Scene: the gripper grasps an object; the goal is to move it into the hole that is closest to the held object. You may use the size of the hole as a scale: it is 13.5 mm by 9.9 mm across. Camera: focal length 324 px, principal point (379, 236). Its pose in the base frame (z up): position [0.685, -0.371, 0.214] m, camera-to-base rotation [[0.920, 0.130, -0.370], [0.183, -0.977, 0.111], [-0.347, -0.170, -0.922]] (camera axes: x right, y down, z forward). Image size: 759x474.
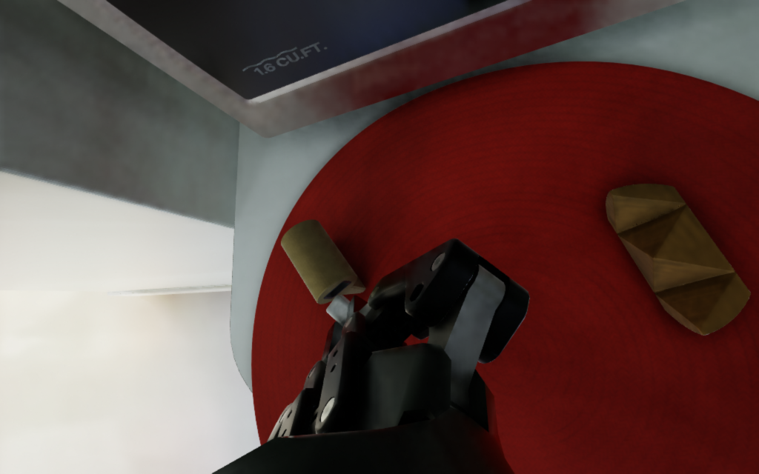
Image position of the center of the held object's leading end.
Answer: (333, 302)
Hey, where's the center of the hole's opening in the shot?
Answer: (337, 289)
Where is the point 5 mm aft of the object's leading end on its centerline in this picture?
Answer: (339, 307)
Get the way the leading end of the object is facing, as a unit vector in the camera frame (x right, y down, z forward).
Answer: [-0.76, -0.58, 0.30]
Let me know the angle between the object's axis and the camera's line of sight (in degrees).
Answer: 73°
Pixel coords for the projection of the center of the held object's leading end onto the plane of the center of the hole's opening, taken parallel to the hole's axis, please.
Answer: (329, 295)
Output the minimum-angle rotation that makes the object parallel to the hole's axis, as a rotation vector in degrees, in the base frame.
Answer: [-3, -4, -14]
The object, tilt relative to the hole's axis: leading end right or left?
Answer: left
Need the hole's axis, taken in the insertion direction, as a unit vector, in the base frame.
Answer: [-0.75, 0.66, 0.00]
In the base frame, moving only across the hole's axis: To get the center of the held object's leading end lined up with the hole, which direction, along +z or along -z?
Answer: -z
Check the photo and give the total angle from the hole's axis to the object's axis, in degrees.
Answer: 15°
